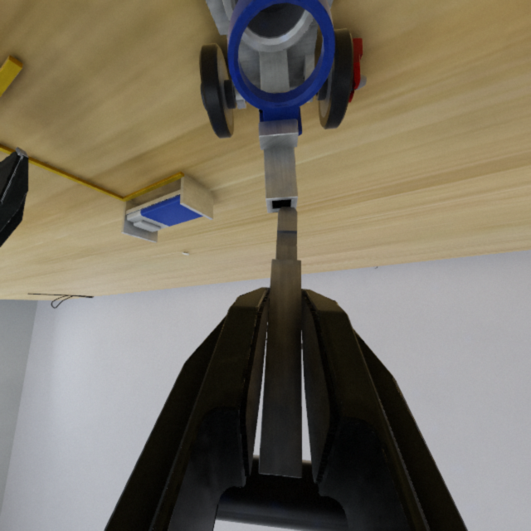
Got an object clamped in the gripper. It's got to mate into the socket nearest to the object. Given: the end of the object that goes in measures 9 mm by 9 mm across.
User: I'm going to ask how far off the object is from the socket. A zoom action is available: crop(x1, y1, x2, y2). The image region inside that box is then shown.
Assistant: crop(220, 170, 320, 270)
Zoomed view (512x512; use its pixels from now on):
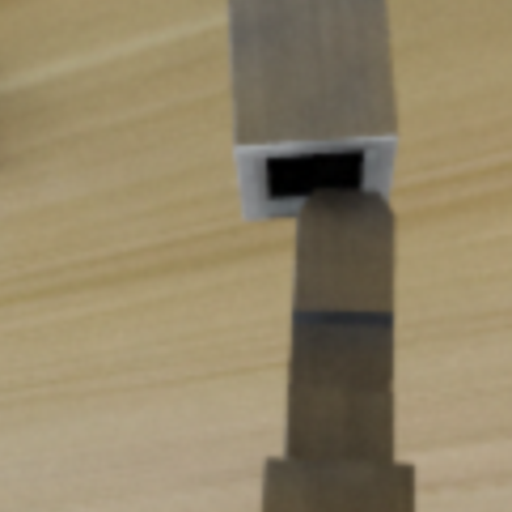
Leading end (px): (345,210)
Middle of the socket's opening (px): (315,182)
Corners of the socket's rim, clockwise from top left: (260,160), (371,152), (365,203), (265,210)
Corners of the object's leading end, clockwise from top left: (307,183), (385,184), (380,235), (307,233)
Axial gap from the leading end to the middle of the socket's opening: 2.9 mm
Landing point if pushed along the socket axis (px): (343,182)
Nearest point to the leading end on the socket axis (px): (317,211)
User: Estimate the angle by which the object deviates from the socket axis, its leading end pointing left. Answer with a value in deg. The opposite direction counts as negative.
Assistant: -4
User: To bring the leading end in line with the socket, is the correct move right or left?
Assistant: Left
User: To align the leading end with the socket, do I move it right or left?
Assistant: Left
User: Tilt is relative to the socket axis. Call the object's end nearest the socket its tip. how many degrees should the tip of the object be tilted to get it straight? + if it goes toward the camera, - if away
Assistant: +15°
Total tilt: 16°
